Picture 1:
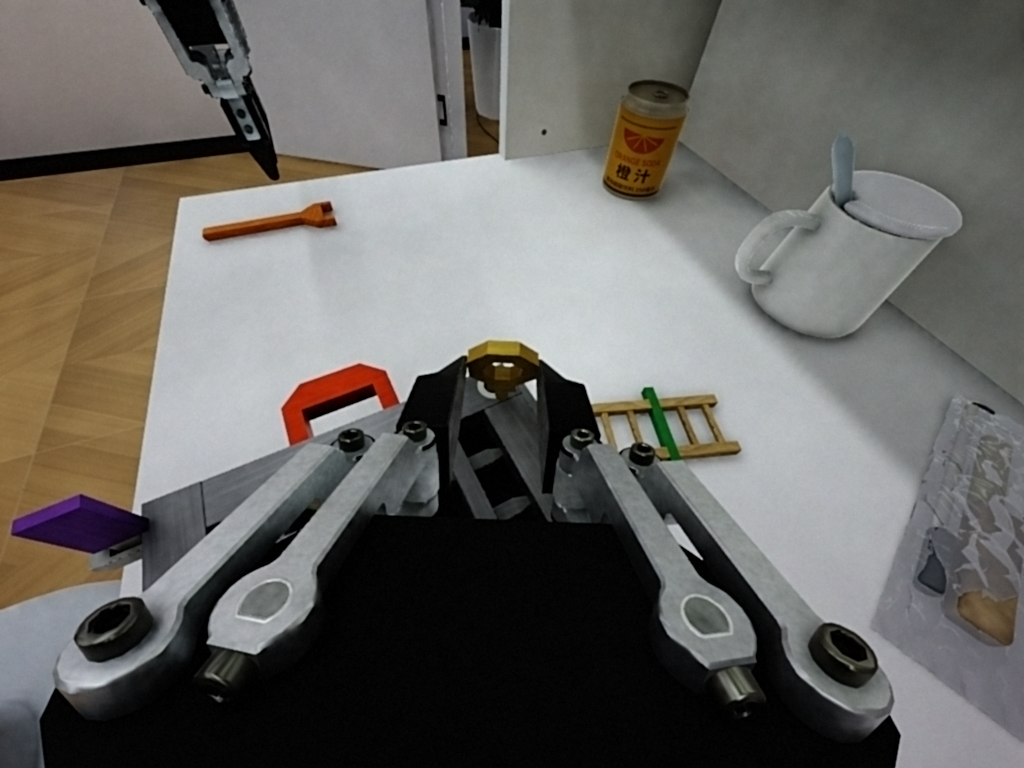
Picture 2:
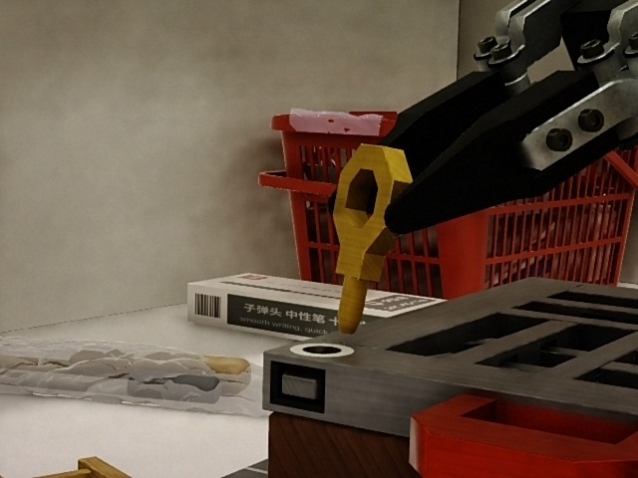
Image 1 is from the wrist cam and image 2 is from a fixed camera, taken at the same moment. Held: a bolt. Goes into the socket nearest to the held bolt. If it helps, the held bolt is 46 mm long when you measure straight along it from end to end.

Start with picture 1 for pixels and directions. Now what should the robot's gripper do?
Tilt the bolt's top 11° away from the camera, pivoting on its lower end. Shift the bolt 4 mm left and 9 mm away from the camera. Then push it straight in.
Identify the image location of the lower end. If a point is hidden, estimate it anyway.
(501, 397)
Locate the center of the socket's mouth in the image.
(493, 384)
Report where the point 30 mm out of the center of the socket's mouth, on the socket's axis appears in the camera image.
(494, 343)
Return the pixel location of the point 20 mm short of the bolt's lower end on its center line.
(502, 378)
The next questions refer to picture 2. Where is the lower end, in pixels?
(346, 332)
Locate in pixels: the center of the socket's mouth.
(322, 350)
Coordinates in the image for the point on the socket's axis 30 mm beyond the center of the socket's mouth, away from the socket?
(325, 223)
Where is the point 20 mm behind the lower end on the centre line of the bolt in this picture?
(362, 251)
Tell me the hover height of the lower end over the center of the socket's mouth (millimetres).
3
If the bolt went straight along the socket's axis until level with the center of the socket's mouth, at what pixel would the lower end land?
(346, 344)
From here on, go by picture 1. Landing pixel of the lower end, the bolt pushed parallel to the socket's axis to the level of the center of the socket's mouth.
(501, 400)
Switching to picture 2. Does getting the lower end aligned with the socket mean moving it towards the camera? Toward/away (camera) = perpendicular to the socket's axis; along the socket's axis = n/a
yes
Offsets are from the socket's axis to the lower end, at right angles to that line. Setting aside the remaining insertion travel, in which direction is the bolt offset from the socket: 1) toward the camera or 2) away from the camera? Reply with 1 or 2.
2
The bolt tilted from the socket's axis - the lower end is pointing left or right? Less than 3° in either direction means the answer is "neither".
left
